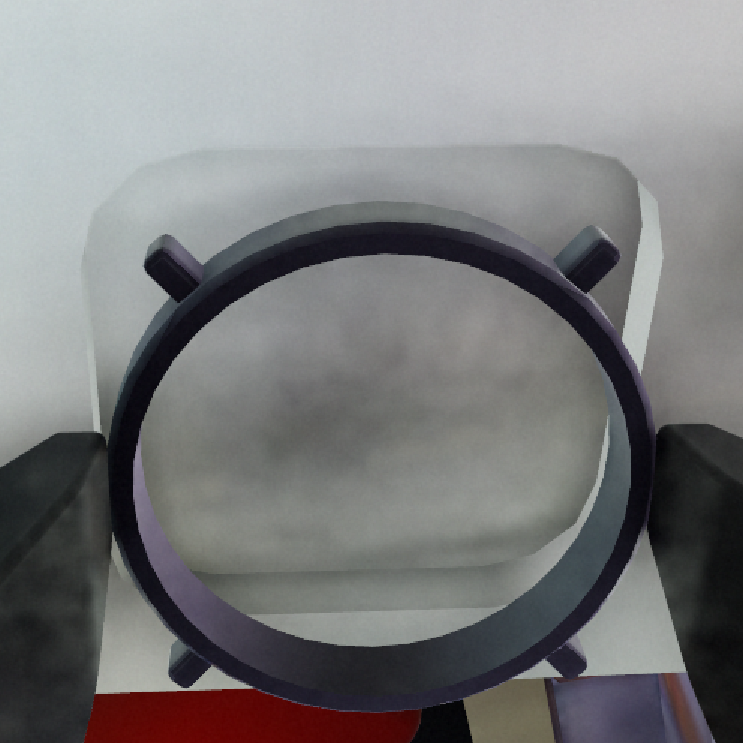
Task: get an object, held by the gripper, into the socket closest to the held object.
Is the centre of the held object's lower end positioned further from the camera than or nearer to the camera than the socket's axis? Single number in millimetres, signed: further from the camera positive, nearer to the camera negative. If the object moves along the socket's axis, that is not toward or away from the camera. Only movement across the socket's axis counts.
0.9
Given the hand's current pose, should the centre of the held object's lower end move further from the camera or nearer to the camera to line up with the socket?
nearer
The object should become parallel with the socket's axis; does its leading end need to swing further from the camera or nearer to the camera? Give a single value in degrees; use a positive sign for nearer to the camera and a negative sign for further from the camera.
11
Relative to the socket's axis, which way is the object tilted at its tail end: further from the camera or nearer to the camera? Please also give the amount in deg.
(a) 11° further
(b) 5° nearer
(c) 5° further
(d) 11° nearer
d
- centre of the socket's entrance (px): [367, 402]
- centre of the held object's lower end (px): [374, 449]
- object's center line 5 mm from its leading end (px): [379, 476]
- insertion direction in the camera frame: [-0.06, -0.53, 0.84]
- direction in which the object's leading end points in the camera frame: [-0.01, -0.37, 0.93]
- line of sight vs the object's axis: 27°
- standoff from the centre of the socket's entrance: 6.0 mm
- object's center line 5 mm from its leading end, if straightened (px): [382, 485]
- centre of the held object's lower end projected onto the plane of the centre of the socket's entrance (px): [367, 410]
